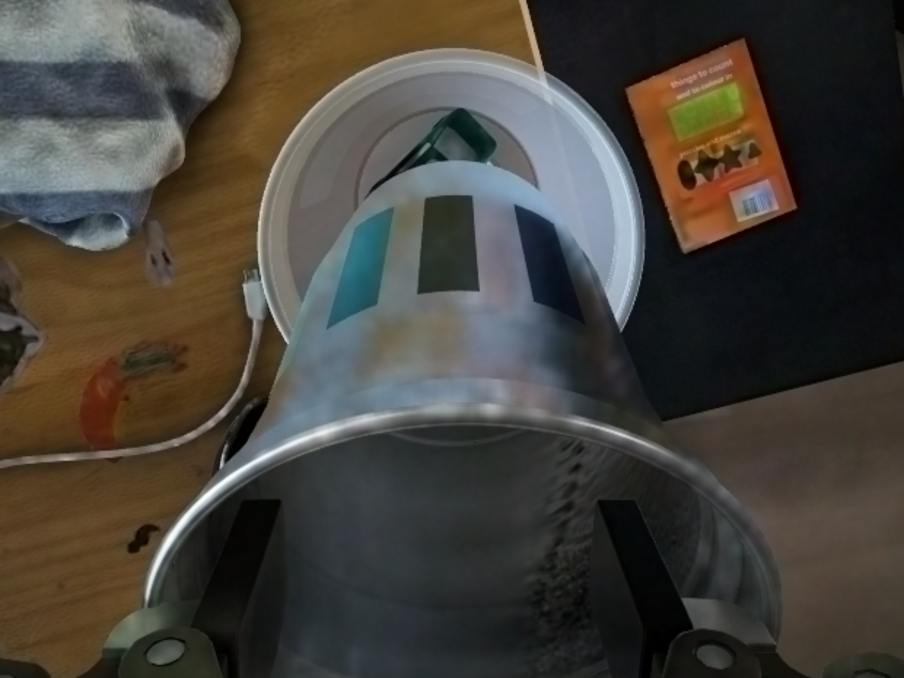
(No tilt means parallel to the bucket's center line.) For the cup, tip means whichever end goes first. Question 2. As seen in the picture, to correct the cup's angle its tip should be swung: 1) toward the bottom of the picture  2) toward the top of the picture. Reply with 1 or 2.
1

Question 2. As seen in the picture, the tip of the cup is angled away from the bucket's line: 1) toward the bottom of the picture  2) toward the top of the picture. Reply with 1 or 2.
2

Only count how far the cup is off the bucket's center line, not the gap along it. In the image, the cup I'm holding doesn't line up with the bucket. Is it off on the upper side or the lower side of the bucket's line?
lower

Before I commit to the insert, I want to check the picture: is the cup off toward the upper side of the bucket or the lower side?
It's off toward the lower side in the picture.
